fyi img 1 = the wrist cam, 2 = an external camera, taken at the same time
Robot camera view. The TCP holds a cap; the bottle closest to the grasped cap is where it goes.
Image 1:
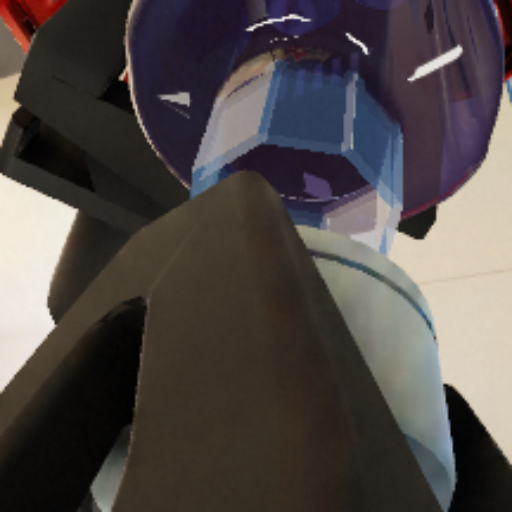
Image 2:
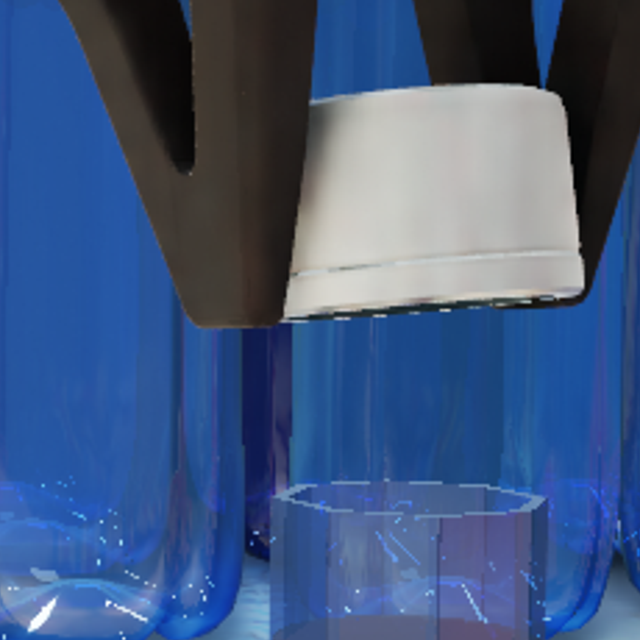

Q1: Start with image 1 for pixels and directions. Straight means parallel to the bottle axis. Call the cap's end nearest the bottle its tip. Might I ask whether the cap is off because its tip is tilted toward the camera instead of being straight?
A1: No
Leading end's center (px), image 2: (415,308)
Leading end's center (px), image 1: (276,345)
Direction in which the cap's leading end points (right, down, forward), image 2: [0.08, 1.00, -0.05]
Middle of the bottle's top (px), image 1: (292,221)
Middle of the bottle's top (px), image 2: (410,497)
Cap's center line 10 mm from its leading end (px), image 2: (406,204)
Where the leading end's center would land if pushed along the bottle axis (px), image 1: (294,222)
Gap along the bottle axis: 18 mm
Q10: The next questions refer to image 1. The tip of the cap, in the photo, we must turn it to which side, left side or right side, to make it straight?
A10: right
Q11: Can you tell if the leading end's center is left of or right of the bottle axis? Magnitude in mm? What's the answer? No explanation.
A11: 0 mm
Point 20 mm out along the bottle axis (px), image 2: (414,289)
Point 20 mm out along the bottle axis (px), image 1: (272,358)
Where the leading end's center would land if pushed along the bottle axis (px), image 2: (412,497)
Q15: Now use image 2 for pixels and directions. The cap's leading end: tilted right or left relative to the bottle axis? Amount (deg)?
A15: 6° right
